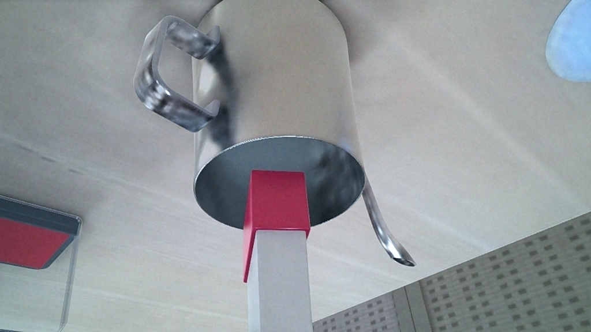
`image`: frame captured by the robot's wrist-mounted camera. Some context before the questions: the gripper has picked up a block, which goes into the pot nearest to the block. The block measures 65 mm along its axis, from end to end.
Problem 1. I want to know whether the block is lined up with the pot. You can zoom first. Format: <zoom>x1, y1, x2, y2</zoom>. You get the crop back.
<zoom>150, 12, 470, 332</zoom>
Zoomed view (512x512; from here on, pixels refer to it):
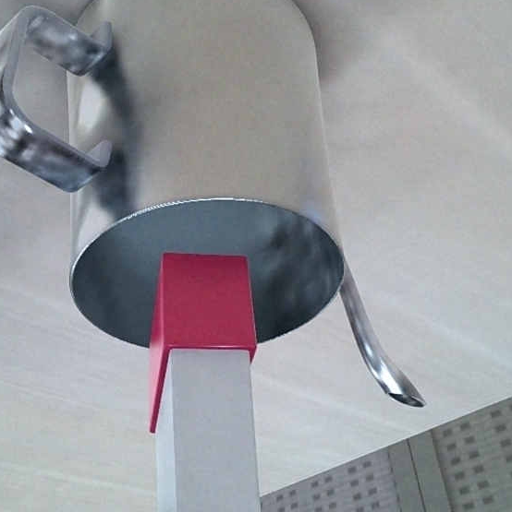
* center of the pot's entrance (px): [209, 286]
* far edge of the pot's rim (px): [212, 350]
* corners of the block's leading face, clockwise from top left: [162, 251], [247, 255], [220, 350], [148, 349]
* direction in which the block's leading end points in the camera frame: [-0.07, -0.77, 0.63]
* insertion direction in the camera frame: [-0.08, -0.80, 0.60]
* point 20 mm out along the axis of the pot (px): [215, 364]
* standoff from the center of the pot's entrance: 5.4 mm
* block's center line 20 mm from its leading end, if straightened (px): [199, 387]
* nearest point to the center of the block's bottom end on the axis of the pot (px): [210, 306]
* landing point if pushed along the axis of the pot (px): [193, 286]
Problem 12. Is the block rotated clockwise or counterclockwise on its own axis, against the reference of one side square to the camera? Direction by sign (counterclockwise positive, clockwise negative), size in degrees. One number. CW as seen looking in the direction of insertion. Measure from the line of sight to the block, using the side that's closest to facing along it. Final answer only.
-8
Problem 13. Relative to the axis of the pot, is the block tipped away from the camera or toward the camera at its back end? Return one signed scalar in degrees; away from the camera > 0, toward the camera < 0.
-2
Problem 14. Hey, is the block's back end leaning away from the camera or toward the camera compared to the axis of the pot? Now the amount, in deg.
2° toward
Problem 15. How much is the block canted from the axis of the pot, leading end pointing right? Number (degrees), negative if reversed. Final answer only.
1
